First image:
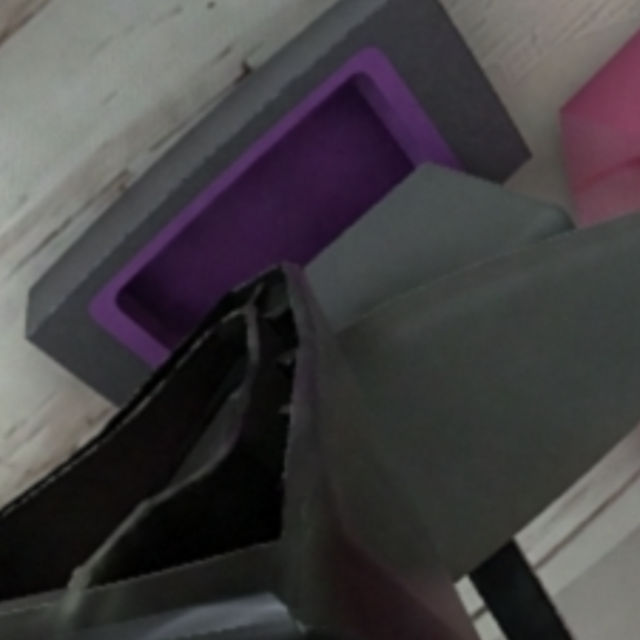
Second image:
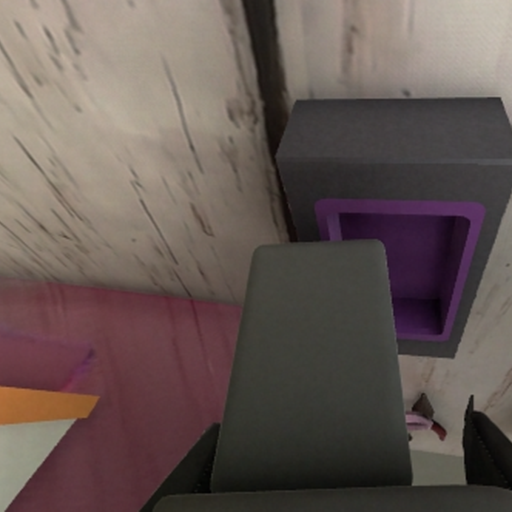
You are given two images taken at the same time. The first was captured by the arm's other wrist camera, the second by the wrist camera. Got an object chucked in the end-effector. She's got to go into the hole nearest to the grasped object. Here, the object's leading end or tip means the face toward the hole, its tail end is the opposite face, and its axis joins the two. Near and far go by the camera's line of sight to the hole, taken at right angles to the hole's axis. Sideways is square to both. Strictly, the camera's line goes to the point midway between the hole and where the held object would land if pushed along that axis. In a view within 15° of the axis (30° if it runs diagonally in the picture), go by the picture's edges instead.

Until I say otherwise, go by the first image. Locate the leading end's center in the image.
(355, 311)

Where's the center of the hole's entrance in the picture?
(288, 240)

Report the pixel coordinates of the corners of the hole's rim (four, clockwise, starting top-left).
(108, 300), (362, 65), (450, 189), (226, 397)

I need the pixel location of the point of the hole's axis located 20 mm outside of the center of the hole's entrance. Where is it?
(320, 275)

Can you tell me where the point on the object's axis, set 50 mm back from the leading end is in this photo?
(455, 413)

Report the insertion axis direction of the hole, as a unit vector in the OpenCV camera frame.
[-0.38, -0.41, 0.83]

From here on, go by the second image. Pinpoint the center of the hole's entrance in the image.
(394, 285)

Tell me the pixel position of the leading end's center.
(328, 300)

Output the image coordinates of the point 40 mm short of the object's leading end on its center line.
(327, 449)

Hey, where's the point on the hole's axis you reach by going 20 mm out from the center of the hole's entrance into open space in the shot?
(394, 346)

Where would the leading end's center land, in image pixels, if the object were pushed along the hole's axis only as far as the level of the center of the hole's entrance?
(331, 282)

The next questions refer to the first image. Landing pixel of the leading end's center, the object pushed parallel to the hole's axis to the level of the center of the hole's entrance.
(344, 298)

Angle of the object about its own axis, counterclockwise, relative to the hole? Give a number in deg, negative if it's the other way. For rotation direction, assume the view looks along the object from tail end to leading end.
-1.7

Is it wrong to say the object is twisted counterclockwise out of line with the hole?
Yes

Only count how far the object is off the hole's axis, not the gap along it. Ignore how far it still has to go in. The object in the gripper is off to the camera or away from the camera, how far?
Away from the camera, 22 mm.

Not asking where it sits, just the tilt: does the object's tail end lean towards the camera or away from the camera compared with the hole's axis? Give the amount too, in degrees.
Towards, 7.4 degrees

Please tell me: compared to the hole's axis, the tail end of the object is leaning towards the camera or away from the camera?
Towards

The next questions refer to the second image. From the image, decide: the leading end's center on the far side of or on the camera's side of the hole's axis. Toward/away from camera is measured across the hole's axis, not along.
Far side
